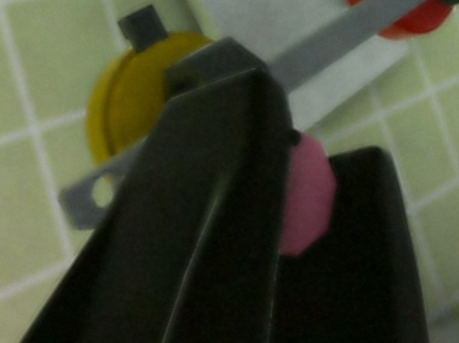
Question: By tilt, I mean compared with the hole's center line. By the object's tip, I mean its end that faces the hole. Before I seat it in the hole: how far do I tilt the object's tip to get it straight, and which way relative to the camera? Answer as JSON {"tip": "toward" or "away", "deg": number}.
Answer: {"tip": "away", "deg": 7}

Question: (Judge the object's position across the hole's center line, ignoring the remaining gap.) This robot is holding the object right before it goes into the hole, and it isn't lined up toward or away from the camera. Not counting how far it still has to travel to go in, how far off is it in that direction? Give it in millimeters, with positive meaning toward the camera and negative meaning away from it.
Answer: +3.5 mm

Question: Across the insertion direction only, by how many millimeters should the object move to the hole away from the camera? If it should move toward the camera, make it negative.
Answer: +3.5 mm

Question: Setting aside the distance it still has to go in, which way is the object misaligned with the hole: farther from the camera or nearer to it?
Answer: Nearer
